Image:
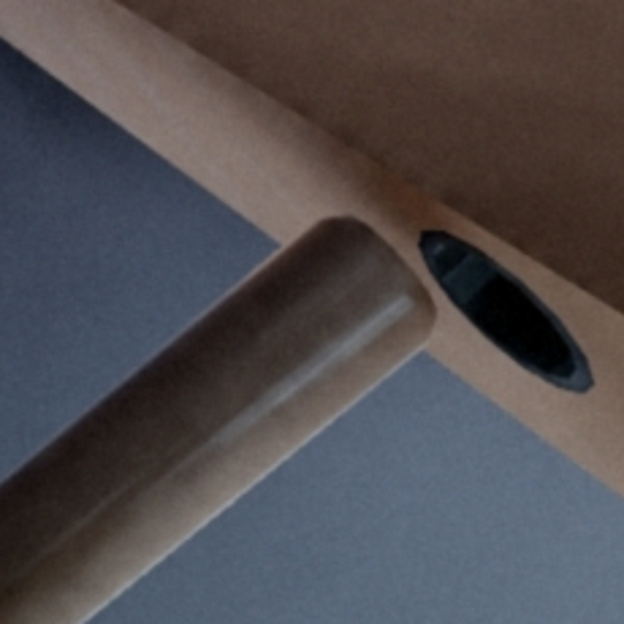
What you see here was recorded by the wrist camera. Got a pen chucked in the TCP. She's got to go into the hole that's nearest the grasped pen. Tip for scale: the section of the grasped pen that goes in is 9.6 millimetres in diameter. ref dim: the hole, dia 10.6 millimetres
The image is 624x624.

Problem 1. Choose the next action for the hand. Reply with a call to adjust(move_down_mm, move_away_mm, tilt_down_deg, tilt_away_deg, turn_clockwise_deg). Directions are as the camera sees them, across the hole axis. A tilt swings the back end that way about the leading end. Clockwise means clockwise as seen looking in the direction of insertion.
adjust(6.2, 2.0, 3, -2, 0)

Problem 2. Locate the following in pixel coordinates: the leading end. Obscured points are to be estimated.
(388, 266)

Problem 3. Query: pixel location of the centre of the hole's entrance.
(502, 311)

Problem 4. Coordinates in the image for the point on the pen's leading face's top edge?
(332, 205)

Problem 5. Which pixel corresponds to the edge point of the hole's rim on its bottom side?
(571, 377)

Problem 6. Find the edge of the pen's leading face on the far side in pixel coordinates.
(378, 280)

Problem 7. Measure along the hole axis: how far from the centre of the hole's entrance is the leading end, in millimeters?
3 mm

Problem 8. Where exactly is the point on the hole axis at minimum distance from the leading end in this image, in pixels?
(460, 348)

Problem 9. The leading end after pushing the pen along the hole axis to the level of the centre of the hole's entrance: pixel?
(430, 228)

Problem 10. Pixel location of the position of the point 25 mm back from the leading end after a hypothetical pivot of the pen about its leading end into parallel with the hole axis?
(68, 554)

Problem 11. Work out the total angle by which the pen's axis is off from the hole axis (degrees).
4°
